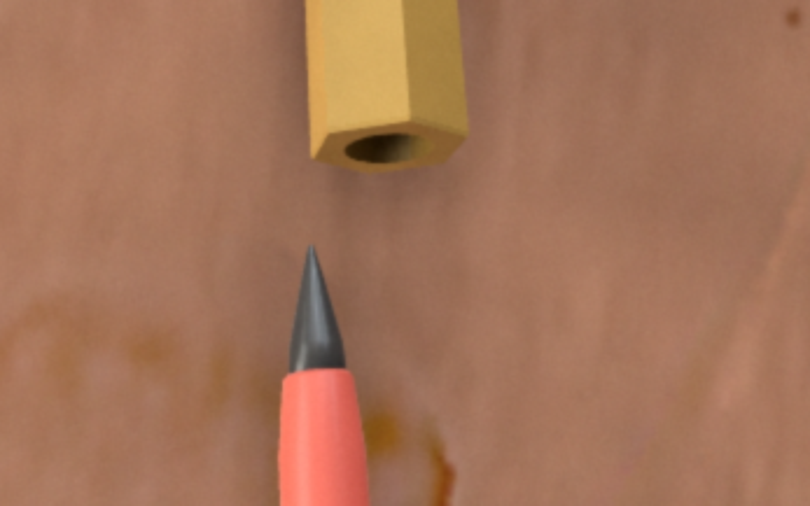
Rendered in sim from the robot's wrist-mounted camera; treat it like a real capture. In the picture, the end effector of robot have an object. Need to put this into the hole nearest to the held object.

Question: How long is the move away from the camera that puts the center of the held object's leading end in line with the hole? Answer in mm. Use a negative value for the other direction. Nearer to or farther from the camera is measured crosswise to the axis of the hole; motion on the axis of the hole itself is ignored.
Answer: -3.5
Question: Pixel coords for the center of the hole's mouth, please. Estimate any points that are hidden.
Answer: x=388, y=148
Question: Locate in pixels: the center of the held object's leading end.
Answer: x=310, y=246
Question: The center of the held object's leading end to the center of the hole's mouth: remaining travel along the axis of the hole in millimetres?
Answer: 9.4 mm
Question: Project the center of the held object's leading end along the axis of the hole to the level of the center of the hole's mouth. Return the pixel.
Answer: x=307, y=163
